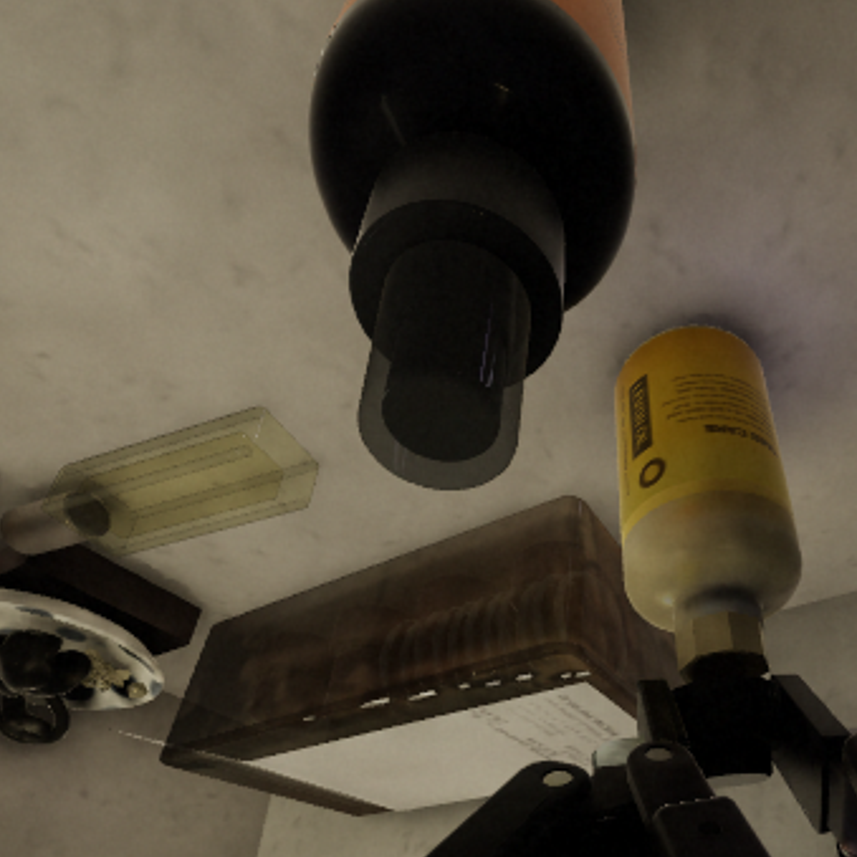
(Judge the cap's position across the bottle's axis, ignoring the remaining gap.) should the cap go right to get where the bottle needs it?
yes
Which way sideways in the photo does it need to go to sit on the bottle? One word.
right
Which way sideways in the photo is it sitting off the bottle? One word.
left
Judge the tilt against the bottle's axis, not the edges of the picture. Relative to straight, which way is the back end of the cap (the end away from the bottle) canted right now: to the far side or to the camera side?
Far side
